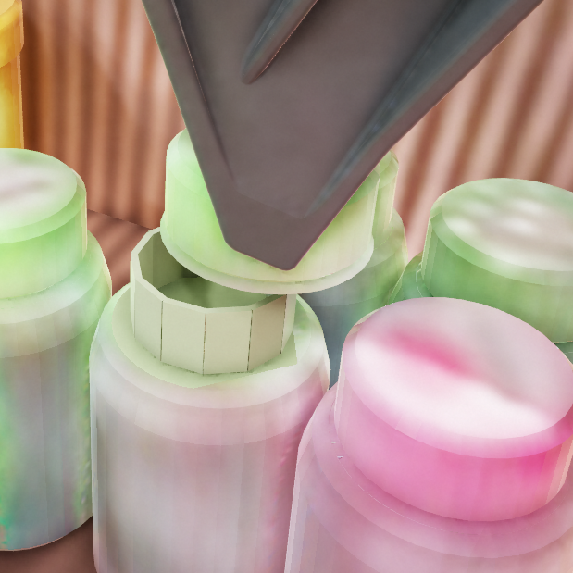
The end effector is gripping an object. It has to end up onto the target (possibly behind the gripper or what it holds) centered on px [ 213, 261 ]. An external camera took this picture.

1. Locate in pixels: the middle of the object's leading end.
(265, 230)
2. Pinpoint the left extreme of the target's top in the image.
(130, 254)
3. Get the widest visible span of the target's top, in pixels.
168 px
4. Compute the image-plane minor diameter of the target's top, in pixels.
96 px
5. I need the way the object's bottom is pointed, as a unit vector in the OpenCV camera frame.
[0.00, 0.88, 0.47]
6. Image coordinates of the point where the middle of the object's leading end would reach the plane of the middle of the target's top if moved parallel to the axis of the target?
(262, 266)
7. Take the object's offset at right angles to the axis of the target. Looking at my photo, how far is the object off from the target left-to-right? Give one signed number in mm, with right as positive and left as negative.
+9.2 mm
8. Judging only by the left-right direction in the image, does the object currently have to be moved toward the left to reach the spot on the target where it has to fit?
Yes
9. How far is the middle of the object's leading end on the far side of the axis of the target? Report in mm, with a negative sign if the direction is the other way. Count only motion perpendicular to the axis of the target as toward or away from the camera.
-0.3
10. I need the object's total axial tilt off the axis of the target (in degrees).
0°
